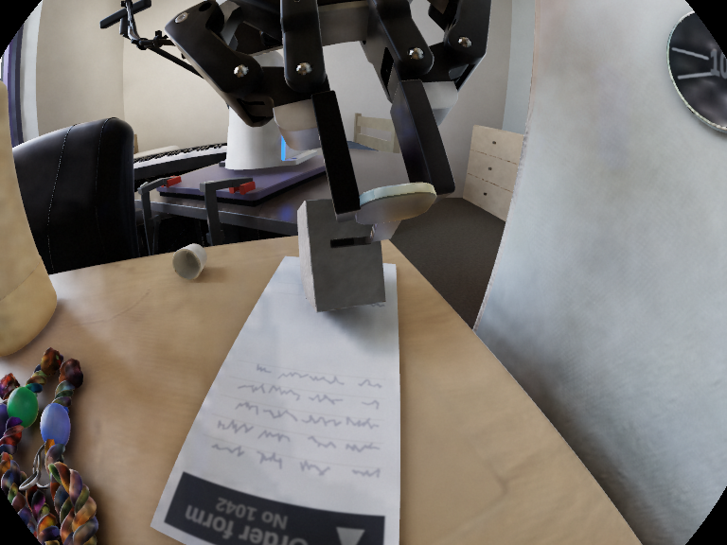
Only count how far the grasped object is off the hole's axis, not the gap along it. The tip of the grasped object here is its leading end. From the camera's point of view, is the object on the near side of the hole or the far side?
The far side.
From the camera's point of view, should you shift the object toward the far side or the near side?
The near side
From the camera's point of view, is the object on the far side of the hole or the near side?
The far side
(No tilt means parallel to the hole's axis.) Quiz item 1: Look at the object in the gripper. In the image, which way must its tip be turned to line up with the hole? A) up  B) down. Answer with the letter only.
A
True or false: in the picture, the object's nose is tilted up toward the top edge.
False
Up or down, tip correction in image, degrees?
Up 12°
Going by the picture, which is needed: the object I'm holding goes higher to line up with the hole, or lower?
lower
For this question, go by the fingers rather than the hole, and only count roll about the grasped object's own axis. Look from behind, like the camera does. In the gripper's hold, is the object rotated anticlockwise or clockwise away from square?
It's rotated clockwise by 3 degrees.
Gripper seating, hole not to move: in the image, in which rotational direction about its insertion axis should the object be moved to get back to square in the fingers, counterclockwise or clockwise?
Counterclockwise
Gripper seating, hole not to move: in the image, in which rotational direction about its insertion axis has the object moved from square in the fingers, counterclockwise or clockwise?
Clockwise
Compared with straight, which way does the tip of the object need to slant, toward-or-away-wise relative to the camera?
Toward the camera
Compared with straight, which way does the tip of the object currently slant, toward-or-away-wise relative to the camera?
Away from the camera
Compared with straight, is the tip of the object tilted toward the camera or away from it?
The tip is tilted 15° away from the camera.
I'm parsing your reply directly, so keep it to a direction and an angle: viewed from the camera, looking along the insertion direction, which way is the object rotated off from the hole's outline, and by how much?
counterclockwise 3°
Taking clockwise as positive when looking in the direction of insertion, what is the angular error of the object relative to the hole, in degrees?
-3°
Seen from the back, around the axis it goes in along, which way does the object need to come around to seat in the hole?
Clockwise
